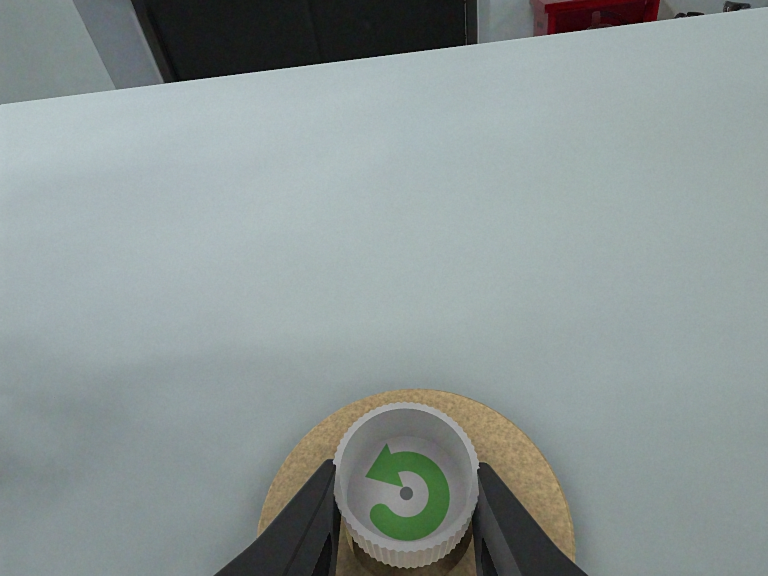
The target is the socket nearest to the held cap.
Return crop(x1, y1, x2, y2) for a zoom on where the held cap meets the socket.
crop(280, 346, 510, 576)
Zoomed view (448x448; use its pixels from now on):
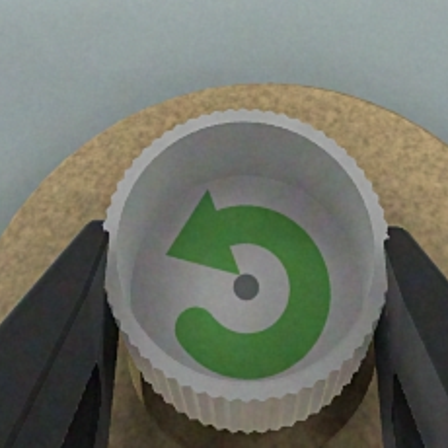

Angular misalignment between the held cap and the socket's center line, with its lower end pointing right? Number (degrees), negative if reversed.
-3

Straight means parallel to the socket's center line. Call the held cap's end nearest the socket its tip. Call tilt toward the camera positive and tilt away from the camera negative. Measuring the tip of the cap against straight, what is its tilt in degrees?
-9°

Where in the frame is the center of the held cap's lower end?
(246, 292)

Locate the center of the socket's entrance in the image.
(250, 325)

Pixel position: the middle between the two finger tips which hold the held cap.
(245, 264)

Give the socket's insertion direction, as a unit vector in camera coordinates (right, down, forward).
[0.13, 0.76, 0.63]

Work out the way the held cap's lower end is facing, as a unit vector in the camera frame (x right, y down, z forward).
[0.04, 0.67, 0.74]

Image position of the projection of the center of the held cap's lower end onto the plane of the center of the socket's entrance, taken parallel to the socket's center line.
(252, 323)

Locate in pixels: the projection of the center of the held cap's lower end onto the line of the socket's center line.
(243, 294)
